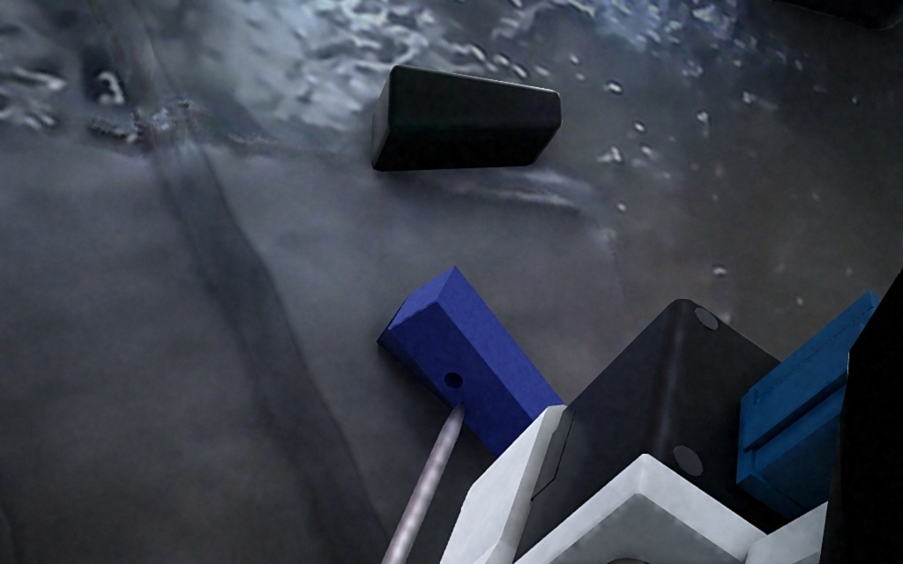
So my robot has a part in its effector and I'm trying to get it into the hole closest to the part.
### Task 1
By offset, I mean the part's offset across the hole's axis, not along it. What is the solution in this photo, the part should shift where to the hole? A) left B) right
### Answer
A
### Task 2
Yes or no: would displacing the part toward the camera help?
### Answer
Yes
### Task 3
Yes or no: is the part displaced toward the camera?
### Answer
No
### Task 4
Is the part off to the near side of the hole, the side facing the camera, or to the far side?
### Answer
far
